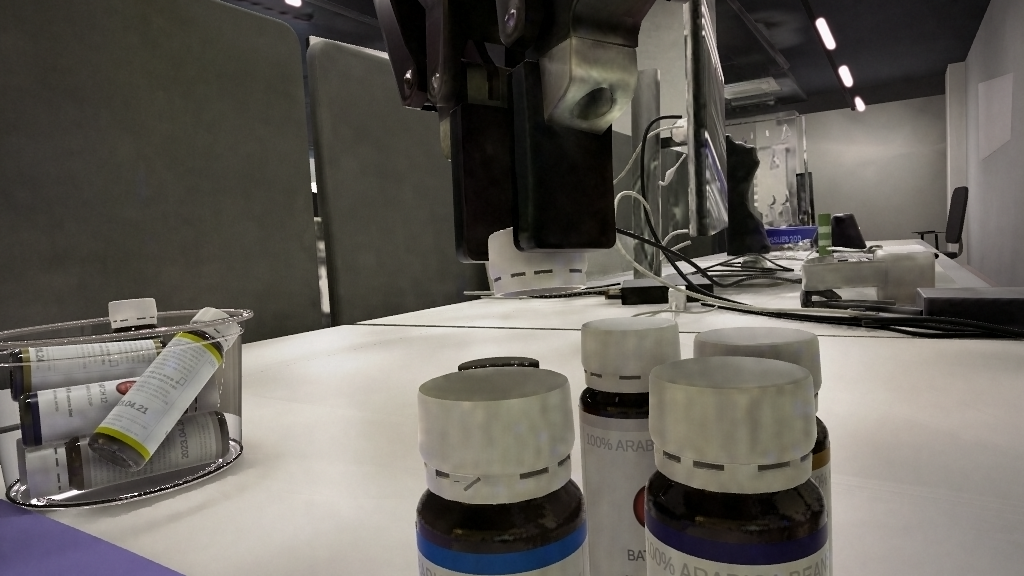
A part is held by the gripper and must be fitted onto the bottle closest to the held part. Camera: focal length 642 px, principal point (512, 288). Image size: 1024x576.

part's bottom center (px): (540, 291)
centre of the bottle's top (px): (498, 364)
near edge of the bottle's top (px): (497, 372)
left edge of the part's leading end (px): (494, 296)
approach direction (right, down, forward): [0.06, 1.00, 0.07]
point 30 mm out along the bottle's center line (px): (490, 229)
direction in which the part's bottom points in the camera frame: [0.09, 0.99, -0.09]
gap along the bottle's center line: 15.6 mm
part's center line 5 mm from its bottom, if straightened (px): (539, 269)
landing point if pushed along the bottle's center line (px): (544, 360)
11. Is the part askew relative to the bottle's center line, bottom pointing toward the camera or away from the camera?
toward
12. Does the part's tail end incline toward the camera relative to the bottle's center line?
no
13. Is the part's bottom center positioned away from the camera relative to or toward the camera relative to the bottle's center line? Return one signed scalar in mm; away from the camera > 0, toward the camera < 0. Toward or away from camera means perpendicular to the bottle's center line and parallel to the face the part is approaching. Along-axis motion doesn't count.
1.0
